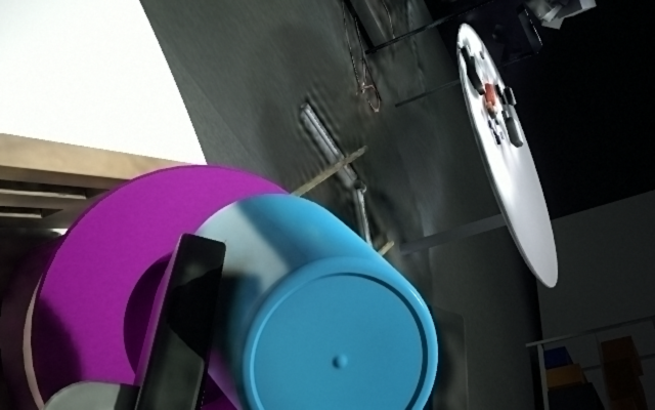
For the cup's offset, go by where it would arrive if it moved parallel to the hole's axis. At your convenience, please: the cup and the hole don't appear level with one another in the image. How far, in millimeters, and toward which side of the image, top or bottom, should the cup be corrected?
Toward the bottom, 4.5 mm
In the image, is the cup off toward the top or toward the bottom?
Top
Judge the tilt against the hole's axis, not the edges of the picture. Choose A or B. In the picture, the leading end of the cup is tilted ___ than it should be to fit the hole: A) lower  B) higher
B
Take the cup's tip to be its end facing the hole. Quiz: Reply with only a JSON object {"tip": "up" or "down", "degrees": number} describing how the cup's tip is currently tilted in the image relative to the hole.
{"tip": "up", "degrees": 14.0}
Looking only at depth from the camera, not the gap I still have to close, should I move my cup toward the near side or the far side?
Toward the near side.
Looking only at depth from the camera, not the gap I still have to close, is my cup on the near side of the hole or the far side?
It's on the far side.
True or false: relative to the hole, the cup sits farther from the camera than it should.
True
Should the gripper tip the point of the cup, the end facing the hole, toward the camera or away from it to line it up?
Toward the camera
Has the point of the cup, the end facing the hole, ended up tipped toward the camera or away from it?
Away from it
